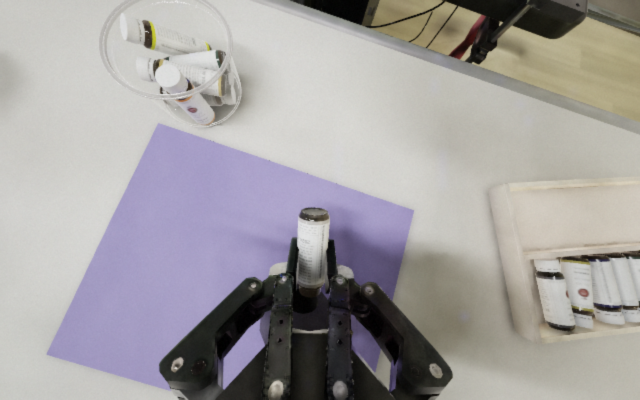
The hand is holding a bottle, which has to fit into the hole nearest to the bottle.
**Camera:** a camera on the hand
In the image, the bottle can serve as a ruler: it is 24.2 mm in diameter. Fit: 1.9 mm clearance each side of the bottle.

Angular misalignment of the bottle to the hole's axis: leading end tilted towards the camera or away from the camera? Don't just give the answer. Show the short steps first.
Leading end at (310, 290)
50 mm back along its center line: (313, 235)
If it were straight, that would be at (319, 237)
The difference has a component of 1.7 px away from the camera
At about 0.61 px/mm, that's 1.7 / 0.61 = 2.8 mm
Its back end leans asin(2.8 / 50) = 3° that way, so its leading end points towards the camera
=> towards

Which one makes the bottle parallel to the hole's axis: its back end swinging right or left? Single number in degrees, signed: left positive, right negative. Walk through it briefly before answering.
Leading end at (310, 290)
50 mm back along its center line: (313, 235)
If it were straight, that would be at (319, 237)
The difference has a component of 6.8 px left
At about 1.29 px/mm, that's 6.8 / 1.29 = 5.3 mm
Its back end leans asin(5.3 / 50) = 6° that way, so its leading end points right
=> -6
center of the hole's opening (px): (302, 300)
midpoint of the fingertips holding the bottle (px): (312, 246)
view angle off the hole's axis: 47°
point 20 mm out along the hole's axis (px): (305, 281)
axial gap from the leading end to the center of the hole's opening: 11.7 mm
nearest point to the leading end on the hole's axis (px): (304, 289)
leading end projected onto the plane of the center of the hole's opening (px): (308, 301)
